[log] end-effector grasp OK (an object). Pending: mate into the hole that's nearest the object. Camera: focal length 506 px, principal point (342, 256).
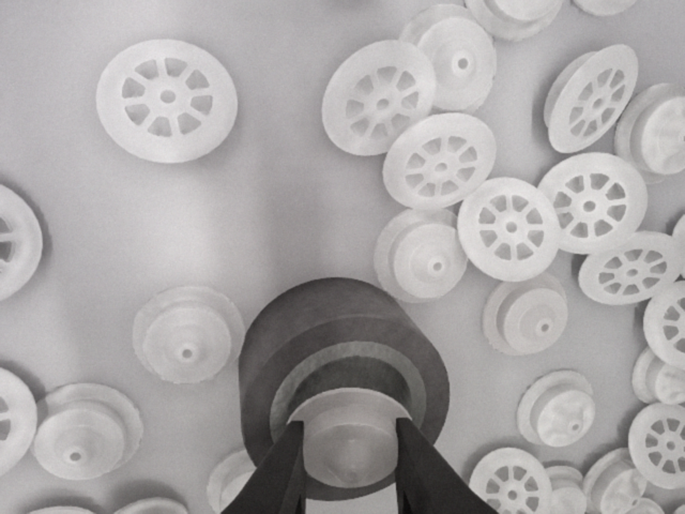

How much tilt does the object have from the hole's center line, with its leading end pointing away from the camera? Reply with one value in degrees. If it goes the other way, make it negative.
-10
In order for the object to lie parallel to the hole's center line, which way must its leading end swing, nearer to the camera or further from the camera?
further
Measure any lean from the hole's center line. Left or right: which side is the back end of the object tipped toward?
Left
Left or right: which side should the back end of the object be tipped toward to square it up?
Right
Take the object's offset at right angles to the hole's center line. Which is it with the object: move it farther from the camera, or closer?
Move it farther from the camera, 2.2 mm.
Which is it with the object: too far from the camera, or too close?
Too close to the camera, 2.2 mm.
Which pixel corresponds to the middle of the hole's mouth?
(350, 414)
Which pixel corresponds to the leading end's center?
(349, 429)
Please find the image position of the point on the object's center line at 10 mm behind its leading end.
(351, 469)
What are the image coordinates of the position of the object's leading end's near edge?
(329, 386)
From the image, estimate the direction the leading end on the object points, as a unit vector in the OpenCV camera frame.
[-0.02, -0.52, 0.85]
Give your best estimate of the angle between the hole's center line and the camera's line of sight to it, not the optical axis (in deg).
37
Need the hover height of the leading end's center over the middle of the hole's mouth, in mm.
7.9
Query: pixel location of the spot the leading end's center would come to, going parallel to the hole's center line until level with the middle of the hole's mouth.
(341, 409)
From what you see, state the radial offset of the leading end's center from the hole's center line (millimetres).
2.7
